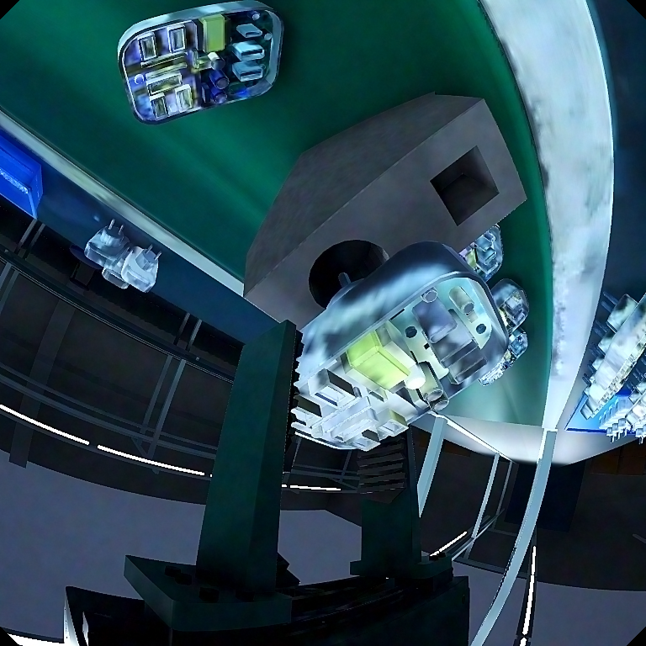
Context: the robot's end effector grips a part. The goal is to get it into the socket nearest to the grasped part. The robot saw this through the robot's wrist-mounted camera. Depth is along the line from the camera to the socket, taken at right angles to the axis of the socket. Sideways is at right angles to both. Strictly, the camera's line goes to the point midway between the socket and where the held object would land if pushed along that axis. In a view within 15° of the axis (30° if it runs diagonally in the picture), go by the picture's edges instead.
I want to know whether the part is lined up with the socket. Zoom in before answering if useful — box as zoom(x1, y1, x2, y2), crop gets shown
zoom(220, 210, 500, 490)
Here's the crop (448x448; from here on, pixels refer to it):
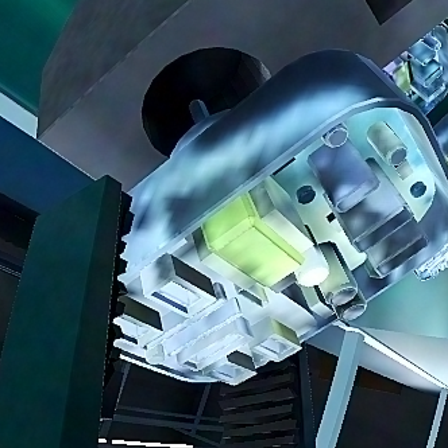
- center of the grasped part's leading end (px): [215, 122]
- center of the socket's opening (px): [210, 109]
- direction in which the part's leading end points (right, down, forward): [-0.17, -0.64, 0.75]
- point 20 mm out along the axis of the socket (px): [228, 150]
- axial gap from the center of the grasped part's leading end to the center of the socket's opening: 1.1 mm
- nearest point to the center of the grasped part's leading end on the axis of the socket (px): [211, 111]
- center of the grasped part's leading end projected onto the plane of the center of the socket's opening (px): [214, 120]

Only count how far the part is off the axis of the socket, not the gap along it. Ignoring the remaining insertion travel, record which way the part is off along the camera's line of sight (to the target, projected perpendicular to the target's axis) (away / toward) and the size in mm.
Away, 4.3 mm

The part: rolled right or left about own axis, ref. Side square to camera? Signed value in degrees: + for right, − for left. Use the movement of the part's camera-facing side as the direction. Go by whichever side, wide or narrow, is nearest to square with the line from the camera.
-18
